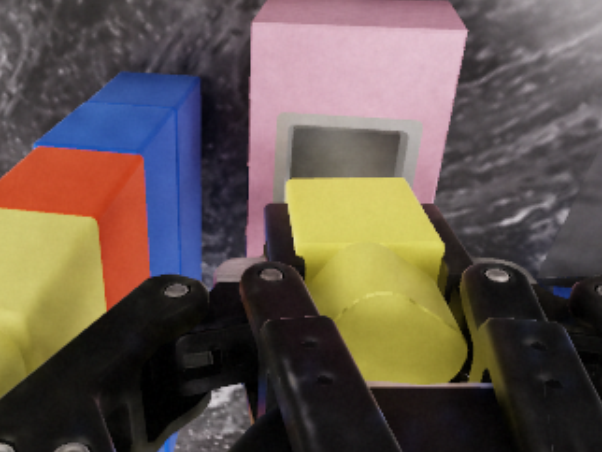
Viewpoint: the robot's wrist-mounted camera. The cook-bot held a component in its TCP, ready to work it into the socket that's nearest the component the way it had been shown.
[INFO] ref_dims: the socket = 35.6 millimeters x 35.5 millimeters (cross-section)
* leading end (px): [341, 231]
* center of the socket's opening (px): [341, 182]
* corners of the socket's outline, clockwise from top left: [288, 124], [409, 131], [391, 237], [282, 227]
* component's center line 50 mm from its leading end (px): [375, 338]
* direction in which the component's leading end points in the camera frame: [0.03, -0.50, 0.86]
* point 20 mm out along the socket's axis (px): [340, 211]
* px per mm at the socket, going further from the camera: 3.0
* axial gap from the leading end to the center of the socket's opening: 0.0297 m
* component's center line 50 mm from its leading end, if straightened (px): [336, 343]
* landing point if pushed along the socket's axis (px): [344, 187]

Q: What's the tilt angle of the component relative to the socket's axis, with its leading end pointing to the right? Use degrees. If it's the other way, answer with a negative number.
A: -9

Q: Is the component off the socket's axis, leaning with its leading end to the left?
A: yes

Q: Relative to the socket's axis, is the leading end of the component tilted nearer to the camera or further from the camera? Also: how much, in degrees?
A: further, 2°

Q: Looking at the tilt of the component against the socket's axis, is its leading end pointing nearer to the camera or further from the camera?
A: further

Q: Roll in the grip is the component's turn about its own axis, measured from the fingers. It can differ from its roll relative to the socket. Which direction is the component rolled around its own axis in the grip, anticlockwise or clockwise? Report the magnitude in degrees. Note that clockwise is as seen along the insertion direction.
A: anticlockwise, 1°

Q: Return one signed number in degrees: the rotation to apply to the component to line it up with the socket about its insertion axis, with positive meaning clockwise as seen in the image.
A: 2

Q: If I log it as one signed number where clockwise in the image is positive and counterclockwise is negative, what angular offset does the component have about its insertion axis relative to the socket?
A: -2°
